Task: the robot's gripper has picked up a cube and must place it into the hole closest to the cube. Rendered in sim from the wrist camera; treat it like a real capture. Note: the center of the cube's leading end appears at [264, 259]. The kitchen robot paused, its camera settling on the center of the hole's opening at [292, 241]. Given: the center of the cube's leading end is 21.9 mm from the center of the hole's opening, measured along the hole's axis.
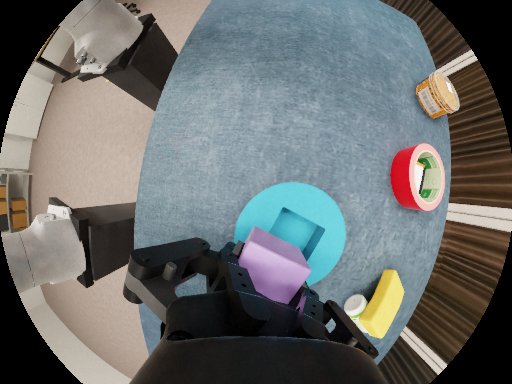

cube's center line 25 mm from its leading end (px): [264, 270]
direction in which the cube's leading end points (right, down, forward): [0.05, -0.02, 1.00]
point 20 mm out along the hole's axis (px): [295, 246]
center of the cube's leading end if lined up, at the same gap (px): [295, 247]
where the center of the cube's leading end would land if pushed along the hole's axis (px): [264, 251]

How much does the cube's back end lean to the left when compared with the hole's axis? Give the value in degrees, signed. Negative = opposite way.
-0.1

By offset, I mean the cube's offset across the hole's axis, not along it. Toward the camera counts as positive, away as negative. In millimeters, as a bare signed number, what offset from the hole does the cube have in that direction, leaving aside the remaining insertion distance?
-5.1

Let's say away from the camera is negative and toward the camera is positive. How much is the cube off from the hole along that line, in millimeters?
-5.1 mm

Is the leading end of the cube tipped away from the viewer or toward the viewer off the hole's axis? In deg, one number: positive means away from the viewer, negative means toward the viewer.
-0.3
